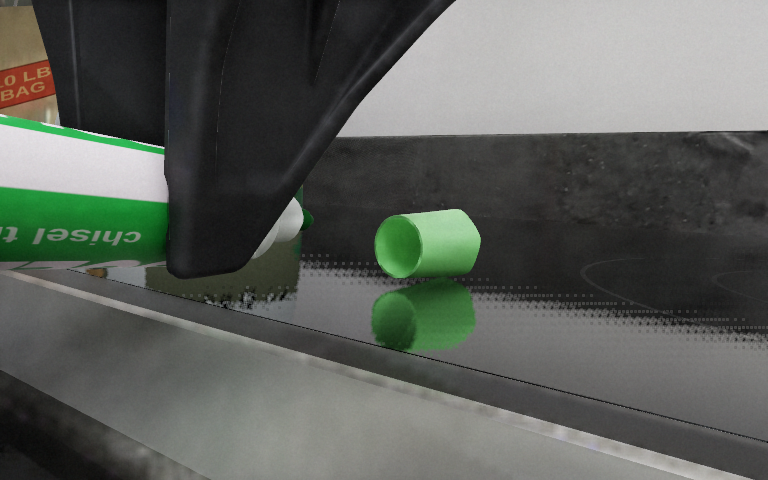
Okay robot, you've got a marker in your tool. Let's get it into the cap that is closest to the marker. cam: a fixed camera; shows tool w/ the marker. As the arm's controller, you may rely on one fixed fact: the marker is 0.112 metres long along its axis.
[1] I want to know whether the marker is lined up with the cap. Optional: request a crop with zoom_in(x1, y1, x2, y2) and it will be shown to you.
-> zoom_in(220, 140, 490, 410)
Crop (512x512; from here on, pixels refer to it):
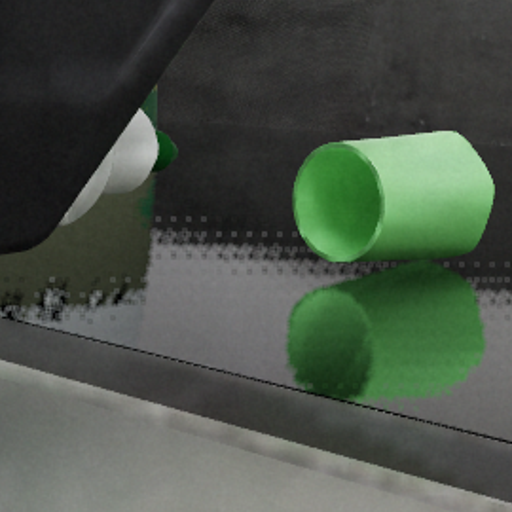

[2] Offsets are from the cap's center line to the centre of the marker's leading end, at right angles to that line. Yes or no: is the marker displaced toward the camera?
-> Yes

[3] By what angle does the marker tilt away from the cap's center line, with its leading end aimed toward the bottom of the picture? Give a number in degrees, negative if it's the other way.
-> 3

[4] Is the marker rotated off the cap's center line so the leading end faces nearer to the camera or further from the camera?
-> Further

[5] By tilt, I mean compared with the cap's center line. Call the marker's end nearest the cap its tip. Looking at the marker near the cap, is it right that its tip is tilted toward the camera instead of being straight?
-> No
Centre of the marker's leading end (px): (172,152)
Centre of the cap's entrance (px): (337,202)
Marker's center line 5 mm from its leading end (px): (143,150)
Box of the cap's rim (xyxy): [296, 148, 380, 257]
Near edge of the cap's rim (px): (381,201)
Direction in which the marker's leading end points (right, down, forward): [0.48, 0.02, 0.88]
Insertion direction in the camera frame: [0.66, -0.04, 0.75]
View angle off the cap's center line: 40°

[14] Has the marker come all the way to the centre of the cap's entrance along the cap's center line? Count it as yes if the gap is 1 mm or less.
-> No
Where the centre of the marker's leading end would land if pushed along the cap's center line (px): (353,150)
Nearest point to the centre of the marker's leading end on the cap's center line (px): (156,215)
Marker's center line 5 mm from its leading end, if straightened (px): (135,153)
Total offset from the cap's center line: 7 mm
